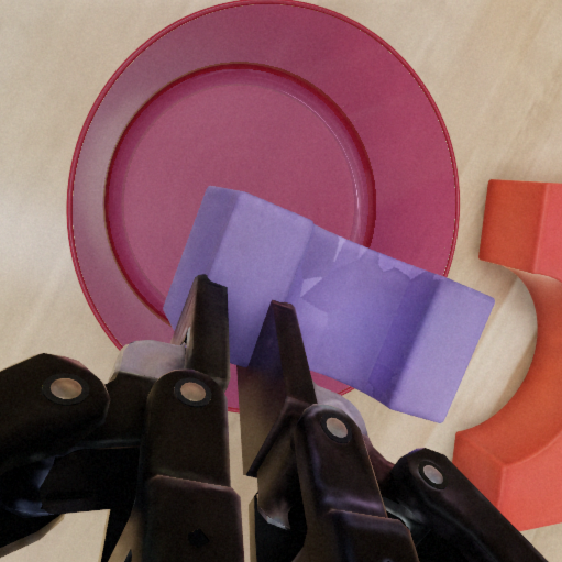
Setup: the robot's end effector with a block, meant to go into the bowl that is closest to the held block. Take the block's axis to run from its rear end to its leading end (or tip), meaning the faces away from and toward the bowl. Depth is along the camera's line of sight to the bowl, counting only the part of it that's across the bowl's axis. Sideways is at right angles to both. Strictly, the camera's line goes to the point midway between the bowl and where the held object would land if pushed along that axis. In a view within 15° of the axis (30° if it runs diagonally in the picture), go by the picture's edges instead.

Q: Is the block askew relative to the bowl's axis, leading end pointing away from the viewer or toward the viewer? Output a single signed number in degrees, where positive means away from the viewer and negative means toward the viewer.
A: +1
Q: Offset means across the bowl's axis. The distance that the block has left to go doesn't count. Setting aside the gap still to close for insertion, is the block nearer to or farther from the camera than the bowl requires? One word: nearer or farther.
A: farther
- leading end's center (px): (302, 290)
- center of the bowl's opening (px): (287, 224)
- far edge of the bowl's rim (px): (435, 298)
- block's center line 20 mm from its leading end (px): (326, 305)
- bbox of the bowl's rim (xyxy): [74, 3, 456, 410]
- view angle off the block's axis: 23°
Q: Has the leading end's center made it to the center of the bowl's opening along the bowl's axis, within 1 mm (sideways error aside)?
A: yes
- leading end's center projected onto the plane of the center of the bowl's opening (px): (301, 290)
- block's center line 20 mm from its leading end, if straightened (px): (327, 306)
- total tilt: 1°
